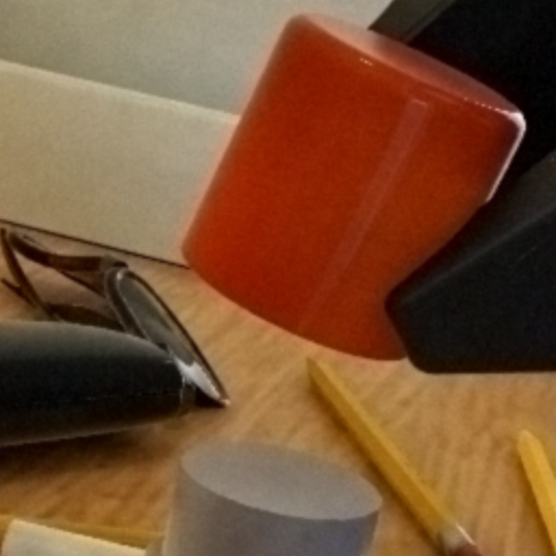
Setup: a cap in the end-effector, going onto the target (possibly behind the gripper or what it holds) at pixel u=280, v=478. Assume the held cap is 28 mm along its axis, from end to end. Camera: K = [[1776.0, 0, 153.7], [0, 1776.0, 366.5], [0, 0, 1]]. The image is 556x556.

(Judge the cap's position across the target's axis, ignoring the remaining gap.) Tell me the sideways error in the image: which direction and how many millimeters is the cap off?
Left, 2.6 mm
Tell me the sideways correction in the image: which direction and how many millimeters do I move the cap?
Right, 2.6 mm
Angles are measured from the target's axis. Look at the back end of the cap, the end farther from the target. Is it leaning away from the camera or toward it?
Toward it
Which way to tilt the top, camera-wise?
Away from the camera.
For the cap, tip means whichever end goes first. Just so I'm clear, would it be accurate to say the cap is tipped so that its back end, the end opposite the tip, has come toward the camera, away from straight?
Yes
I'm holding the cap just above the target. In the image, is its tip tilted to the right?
No
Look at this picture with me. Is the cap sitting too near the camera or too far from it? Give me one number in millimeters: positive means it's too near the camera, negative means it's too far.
-3.6 mm
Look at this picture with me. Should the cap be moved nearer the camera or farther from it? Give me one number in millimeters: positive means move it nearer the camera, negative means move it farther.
+3.6 mm
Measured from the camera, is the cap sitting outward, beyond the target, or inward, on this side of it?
Outward
